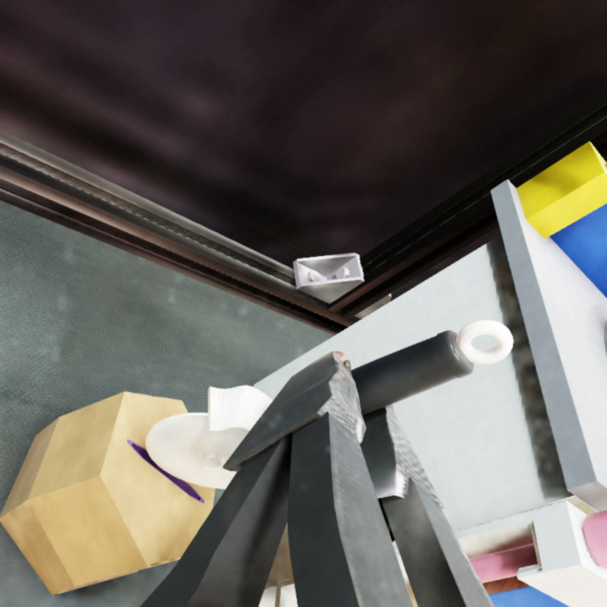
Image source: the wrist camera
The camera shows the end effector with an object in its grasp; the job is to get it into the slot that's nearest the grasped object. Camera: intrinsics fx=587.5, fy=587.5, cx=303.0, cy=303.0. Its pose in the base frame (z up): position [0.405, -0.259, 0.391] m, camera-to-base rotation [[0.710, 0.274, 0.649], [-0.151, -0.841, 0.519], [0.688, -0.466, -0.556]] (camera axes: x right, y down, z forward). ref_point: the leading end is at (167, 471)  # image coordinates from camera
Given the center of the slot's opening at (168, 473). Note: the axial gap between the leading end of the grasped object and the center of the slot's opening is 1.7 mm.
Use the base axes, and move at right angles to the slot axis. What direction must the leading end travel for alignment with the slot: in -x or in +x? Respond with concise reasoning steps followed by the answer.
Move down in the image ≈ 0.5 mm, along [0.34, -0.93, -0.12]
Move away from the camera ≈ 2.2 mm, along [0.88, 0.36, -0.30]
x: 0.5 × 0.34 + 2.2 × 0.88 = 2.1 mm
Final answer: +x
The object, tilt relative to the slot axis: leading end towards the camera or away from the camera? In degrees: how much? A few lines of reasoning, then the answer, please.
If it were straight, the object would be seen about 54° from end-on
It's seen about 44° from end-on
Its back end leans 54 - 44 = 10° towards the camera, so its leading end points away from the camera
Final answer: 10° away
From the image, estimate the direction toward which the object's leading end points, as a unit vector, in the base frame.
[-0.14, 0.03, -0.99]
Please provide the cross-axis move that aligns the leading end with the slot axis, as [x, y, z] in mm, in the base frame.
[2.2, 0.3, -0.7]
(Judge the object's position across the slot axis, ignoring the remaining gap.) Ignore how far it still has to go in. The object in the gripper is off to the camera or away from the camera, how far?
To the camera, 2.2 mm.
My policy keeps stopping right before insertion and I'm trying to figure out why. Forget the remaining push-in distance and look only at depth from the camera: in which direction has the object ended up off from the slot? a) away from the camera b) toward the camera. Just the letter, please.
b
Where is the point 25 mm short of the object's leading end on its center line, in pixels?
(223, 450)
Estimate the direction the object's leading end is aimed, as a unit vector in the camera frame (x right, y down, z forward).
[-0.79, 0.40, 0.47]
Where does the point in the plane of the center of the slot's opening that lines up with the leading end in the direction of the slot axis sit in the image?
(163, 472)
